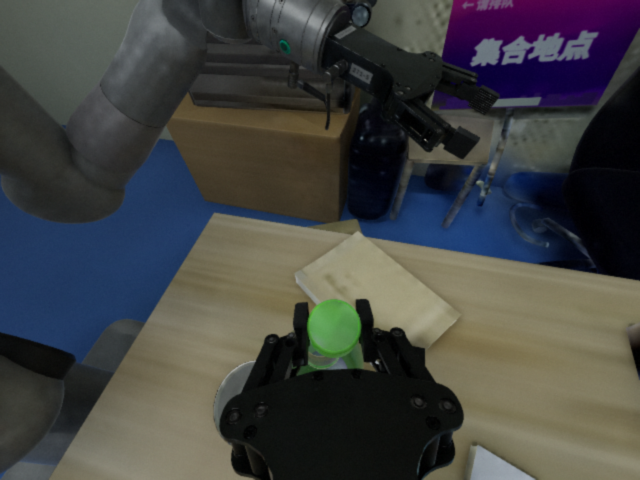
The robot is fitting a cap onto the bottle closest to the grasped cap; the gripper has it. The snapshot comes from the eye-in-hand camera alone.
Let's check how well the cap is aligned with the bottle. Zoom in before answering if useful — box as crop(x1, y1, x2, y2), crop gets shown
crop(290, 290, 400, 400)
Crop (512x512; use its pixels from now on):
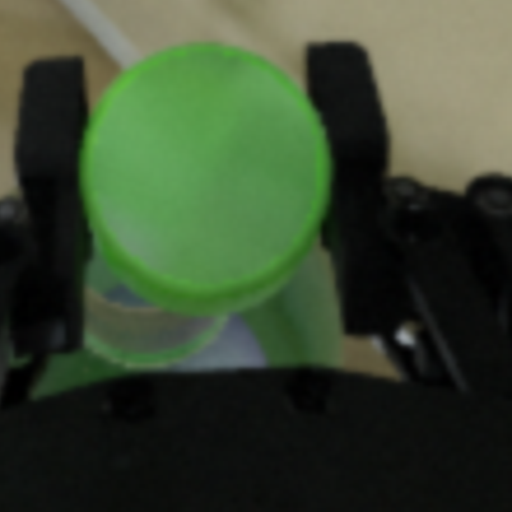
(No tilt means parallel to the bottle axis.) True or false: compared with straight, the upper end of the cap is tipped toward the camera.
True
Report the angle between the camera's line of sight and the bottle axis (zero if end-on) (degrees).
18°
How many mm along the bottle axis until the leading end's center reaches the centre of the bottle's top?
4.9 mm
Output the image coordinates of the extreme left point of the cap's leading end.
(85, 198)
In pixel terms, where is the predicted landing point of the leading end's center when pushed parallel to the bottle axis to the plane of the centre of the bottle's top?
(203, 202)
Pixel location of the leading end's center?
(203, 190)
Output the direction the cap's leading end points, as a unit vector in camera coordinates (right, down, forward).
[0.05, 0.47, 0.88]
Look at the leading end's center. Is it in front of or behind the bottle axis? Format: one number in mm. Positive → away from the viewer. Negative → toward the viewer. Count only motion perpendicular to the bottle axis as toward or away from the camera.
+1.9
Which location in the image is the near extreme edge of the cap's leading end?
(213, 317)
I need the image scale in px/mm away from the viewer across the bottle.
7.8
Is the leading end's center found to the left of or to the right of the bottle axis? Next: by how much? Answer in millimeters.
right, 7.8 mm
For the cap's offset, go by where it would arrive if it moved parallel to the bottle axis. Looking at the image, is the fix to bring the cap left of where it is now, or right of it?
The fix is to bring it left.
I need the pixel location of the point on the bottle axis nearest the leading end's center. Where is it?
(142, 208)
